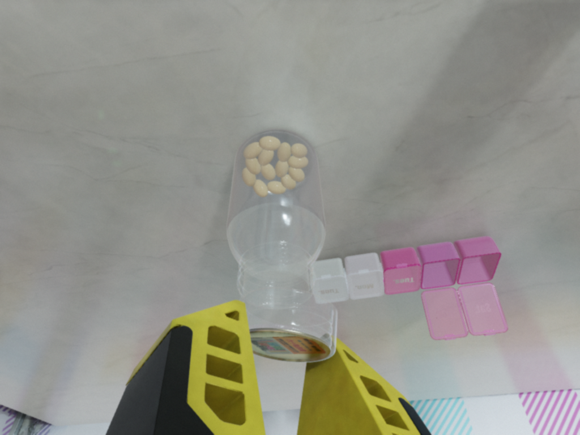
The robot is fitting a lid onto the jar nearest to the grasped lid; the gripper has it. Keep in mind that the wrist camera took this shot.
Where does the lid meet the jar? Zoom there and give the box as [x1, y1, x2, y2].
[210, 160, 400, 350]
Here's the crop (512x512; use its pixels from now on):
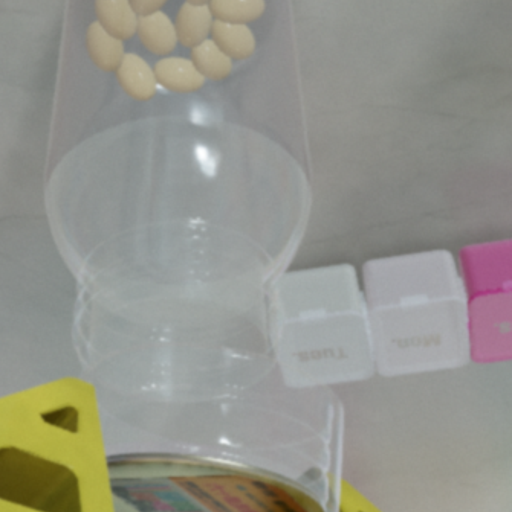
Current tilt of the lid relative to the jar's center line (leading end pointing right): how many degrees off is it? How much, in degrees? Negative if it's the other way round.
8
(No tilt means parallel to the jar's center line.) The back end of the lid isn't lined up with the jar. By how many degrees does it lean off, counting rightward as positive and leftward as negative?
-8°
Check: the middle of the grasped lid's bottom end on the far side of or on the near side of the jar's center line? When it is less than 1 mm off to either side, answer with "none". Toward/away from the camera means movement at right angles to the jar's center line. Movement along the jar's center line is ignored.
near side
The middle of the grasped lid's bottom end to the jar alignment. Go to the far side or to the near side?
far side
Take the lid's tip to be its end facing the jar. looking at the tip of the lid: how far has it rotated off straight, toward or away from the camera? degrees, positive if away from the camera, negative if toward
-6°
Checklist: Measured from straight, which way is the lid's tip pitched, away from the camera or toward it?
The tip is pitched 6° toward the camera.
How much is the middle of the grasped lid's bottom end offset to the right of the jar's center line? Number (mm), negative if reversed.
4.8
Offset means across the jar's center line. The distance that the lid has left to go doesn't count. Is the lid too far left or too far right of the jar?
right
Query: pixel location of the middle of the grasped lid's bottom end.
(210, 402)
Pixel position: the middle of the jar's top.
(178, 354)
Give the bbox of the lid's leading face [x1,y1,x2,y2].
[78, 342, 344, 451]
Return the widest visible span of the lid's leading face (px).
267 px
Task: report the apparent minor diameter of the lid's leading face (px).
104 px
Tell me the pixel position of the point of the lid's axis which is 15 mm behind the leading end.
(197, 505)
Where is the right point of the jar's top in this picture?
(279, 353)
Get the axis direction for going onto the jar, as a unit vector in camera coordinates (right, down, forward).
[-0.02, -0.74, 0.67]
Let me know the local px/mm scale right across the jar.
6.1
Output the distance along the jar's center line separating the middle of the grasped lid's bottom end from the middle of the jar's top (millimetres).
14.9 mm
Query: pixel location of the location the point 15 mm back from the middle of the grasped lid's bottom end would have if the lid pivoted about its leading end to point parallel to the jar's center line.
(212, 502)
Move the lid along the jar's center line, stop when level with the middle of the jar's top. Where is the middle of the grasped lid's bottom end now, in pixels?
(208, 315)
